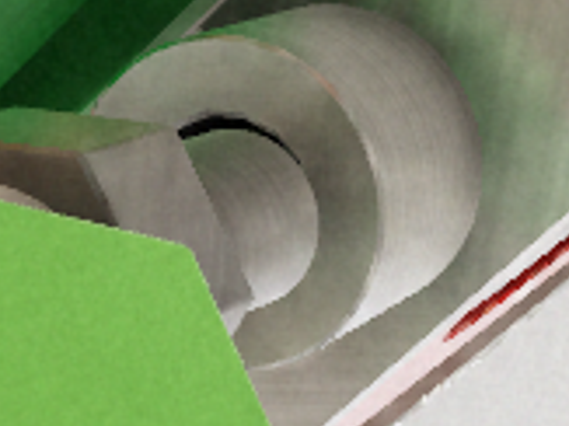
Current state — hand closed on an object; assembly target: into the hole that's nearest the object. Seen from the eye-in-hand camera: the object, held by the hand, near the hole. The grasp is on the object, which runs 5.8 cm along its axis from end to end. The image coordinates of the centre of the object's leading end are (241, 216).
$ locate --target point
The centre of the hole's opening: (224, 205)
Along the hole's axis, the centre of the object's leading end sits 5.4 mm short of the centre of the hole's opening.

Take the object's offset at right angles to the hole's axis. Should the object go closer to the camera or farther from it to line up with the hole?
Farther
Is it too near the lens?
Yes
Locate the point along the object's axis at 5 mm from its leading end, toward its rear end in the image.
(198, 232)
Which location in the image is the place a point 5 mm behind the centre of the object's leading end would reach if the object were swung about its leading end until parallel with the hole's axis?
(201, 231)
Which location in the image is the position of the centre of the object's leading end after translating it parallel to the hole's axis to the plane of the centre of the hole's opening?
(281, 201)
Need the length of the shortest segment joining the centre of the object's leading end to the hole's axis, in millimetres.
3.6 mm
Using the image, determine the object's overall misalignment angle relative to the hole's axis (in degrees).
2.6°
